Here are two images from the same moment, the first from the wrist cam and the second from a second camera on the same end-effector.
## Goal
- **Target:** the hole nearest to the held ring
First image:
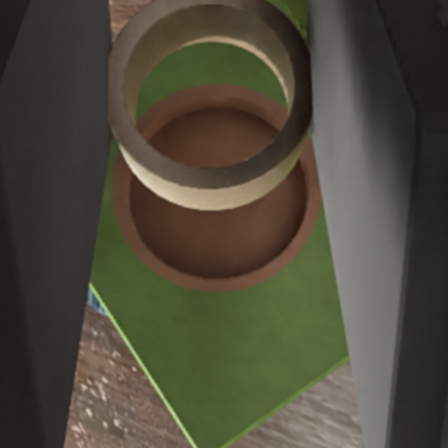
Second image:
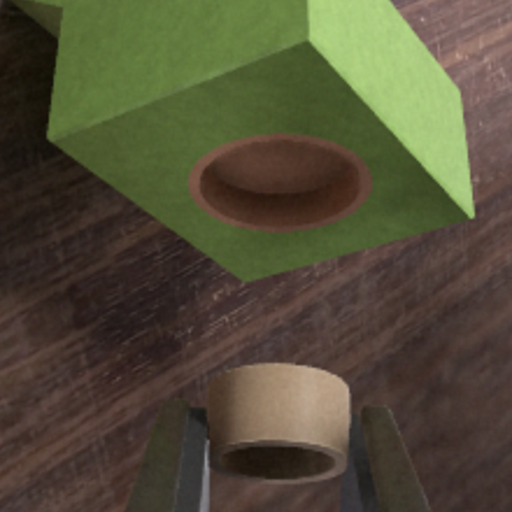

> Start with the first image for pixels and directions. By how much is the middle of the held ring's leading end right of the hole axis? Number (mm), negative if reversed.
0.4

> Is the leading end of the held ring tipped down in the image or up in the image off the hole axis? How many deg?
1.5° down

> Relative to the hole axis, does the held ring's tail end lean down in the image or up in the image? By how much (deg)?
1.5° up

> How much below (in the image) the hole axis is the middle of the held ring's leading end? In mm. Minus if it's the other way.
-1.6

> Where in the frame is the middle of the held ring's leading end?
[211, 114]

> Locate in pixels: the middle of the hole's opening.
[216, 185]

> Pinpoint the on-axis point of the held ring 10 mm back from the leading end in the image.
[209, 87]

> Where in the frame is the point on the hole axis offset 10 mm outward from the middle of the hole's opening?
[214, 171]

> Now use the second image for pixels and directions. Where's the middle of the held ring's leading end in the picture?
[277, 389]

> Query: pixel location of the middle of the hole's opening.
[279, 186]

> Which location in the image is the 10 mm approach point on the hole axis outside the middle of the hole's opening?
[280, 240]

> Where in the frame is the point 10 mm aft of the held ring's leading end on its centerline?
[277, 456]

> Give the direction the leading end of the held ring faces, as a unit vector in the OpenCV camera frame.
[0.04, -0.87, 0.49]

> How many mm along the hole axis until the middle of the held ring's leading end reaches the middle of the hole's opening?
33.8 mm

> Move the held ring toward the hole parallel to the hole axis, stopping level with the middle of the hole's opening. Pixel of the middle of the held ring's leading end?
[276, 191]

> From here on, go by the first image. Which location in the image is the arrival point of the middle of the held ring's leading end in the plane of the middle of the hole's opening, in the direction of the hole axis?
[219, 173]
